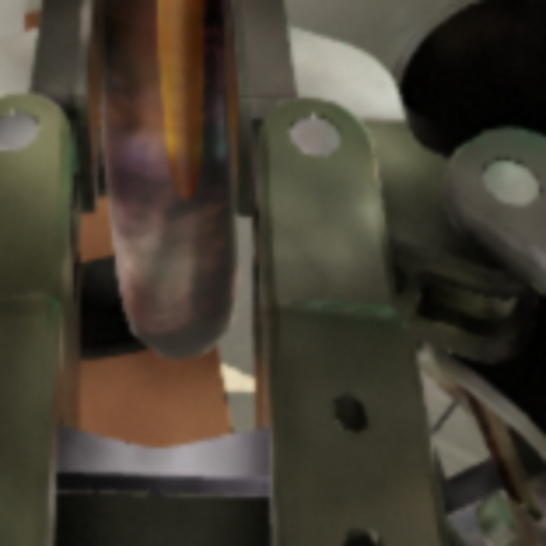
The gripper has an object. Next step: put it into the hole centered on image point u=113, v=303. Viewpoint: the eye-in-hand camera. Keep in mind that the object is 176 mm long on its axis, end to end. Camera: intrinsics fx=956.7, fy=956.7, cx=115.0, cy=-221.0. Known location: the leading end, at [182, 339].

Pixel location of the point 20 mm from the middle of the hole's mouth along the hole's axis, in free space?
[96, 236]
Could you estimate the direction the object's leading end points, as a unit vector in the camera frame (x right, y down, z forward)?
[0.05, 0.89, 0.46]
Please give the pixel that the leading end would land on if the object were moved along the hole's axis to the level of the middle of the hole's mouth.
[183, 346]
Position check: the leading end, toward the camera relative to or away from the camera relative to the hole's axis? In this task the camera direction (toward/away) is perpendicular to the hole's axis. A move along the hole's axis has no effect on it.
toward
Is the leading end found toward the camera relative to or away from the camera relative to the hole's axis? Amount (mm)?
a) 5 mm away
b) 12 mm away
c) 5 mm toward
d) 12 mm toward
d
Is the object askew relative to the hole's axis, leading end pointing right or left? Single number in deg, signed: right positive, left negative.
-6
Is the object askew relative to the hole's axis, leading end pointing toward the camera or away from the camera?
away
